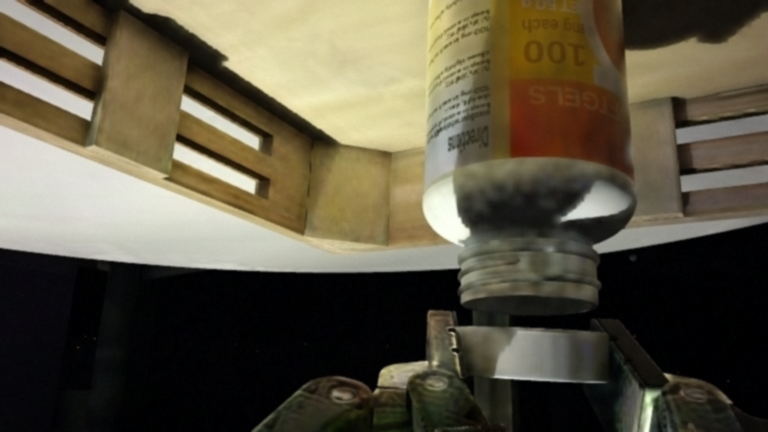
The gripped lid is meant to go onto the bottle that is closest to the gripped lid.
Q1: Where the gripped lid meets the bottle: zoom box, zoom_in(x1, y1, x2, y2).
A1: zoom_in(380, 172, 640, 432)
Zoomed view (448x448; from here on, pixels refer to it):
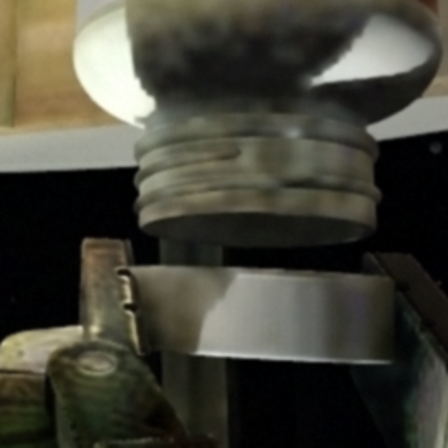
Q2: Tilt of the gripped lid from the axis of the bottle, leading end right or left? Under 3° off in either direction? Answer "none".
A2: none
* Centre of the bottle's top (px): (255, 231)
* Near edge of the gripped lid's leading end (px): (251, 268)
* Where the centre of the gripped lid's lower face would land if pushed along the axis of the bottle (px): (251, 231)
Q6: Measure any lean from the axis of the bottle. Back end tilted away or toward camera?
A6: away
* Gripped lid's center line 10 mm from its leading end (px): (252, 343)
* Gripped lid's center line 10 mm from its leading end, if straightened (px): (254, 343)
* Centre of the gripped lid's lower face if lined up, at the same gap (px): (256, 274)
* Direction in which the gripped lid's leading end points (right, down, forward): [0.05, -0.98, 0.21]
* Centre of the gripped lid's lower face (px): (252, 274)
